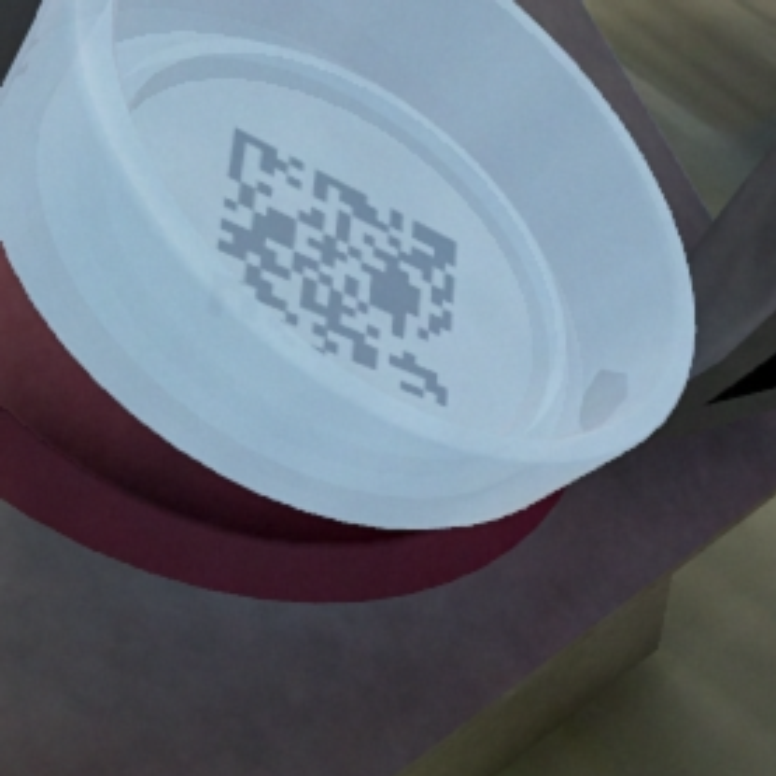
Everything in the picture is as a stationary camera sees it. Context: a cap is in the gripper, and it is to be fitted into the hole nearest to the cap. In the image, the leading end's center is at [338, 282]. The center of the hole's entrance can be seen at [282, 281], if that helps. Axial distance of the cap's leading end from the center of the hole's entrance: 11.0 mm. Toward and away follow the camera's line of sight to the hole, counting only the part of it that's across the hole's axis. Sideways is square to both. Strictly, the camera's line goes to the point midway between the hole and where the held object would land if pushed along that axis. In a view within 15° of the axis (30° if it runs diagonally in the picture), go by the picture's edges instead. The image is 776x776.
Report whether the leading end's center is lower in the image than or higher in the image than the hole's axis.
Lower
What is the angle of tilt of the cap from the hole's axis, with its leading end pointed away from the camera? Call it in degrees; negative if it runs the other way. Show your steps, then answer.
Leading end at [338, 282]
10 mm back along its center line: [429, 204]
If it were straight, that would be at [412, 214]
The difference has a component of 20.2 px farther from the camera
At about 14.45 px/mm, that's 20.2 / 14.45 = 1.4 mm
Its tail end leans asin(1.4 / 10) = 8° that way, so its leading end points closer to the camera
Final answer: -8
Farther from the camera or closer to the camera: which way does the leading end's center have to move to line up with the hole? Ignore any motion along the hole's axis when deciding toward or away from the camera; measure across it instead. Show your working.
Leading end at [338, 282], hole at [282, 281]
Gap along the axis ≈ 11.0 mm
Pushed straight in, it lands at [271, 345]
Its miss has a component of 58.0 px closer to the camera
Scale that way ≈ 13.35 px/mm
Offset = 58.0 / 13.35 = 4.3 mm
Final answer: Farther
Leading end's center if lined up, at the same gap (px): [349, 213]
